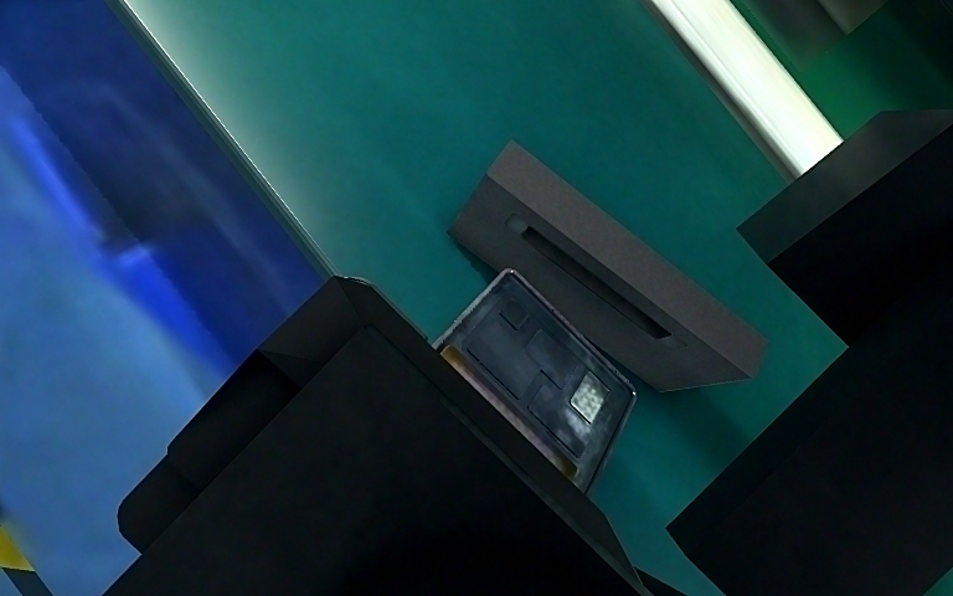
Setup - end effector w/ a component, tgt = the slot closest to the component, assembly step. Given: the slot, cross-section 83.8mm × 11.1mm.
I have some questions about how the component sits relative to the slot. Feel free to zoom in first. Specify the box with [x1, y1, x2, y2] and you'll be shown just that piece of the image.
[420, 80, 810, 470]
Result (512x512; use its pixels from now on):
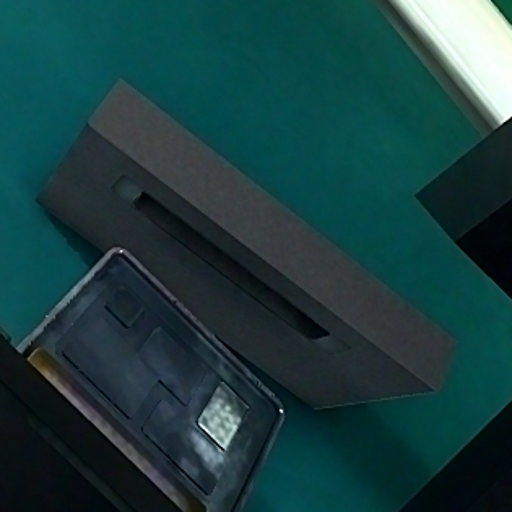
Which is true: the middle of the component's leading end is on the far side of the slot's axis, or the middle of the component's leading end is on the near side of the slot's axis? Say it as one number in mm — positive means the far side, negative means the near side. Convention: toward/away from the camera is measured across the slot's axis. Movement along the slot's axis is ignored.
0.3
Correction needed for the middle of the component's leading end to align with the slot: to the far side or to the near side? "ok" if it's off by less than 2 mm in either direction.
ok
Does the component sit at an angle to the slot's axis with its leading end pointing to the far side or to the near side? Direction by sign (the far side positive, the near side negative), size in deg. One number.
19
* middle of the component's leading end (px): (198, 329)
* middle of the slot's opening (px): (230, 268)
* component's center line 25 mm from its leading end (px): (165, 377)
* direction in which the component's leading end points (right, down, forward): [0.53, -0.55, 0.64]
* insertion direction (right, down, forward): [0.51, -0.77, 0.39]
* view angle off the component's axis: 46 degrees
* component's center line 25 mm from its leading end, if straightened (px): (164, 391)
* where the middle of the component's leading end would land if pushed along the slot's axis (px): (231, 269)
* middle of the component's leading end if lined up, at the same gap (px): (197, 328)
